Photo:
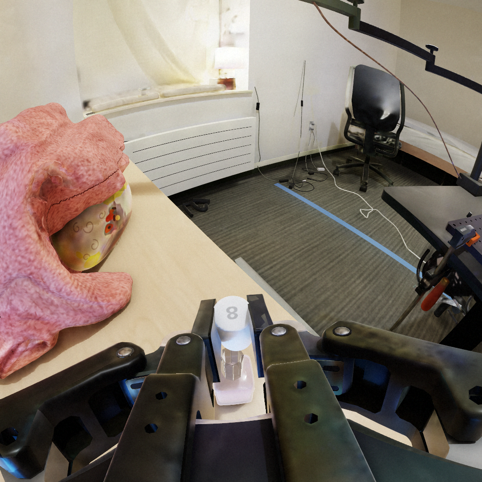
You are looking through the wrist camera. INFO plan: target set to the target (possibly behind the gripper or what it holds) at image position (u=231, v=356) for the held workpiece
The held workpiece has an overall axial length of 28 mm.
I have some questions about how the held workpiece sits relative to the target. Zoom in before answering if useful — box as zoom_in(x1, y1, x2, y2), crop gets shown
zoom_in(180, 280, 290, 390)
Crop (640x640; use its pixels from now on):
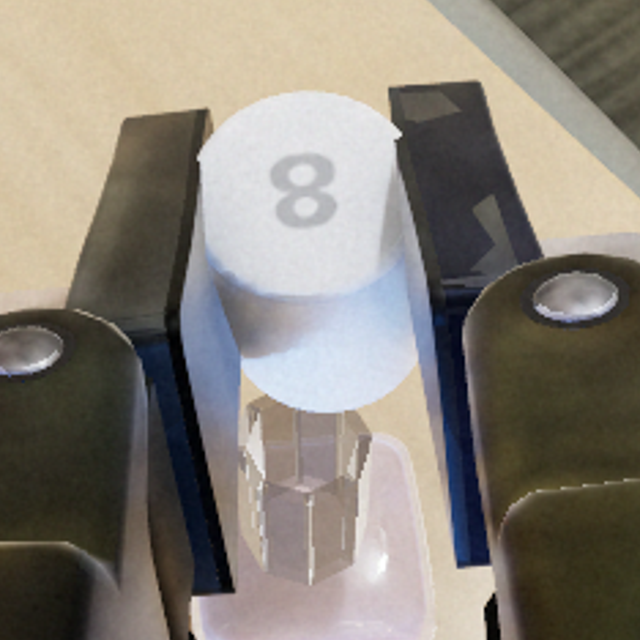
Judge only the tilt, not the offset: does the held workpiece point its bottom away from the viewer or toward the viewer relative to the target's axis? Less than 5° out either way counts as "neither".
Away
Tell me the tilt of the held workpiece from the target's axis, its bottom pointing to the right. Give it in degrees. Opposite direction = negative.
4
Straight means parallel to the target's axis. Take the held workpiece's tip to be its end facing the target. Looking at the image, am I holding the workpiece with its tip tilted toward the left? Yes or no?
No
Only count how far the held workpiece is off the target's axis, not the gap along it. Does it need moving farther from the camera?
No.
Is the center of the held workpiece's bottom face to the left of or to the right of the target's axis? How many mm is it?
2.6 mm right
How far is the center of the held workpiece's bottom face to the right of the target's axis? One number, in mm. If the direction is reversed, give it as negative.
2.6
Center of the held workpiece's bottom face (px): [328, 318]
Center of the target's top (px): [302, 443]
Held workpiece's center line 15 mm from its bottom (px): [316, 255]
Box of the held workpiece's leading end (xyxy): [228, 228, 428, 412]
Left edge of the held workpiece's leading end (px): [228, 321]
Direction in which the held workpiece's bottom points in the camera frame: [0.05, 0.66, 0.75]
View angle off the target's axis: 24°
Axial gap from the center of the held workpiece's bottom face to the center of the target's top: 16.3 mm
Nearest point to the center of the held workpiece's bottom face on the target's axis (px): [299, 368]
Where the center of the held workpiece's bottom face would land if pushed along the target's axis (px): [328, 397]
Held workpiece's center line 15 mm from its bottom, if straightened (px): [328, 229]
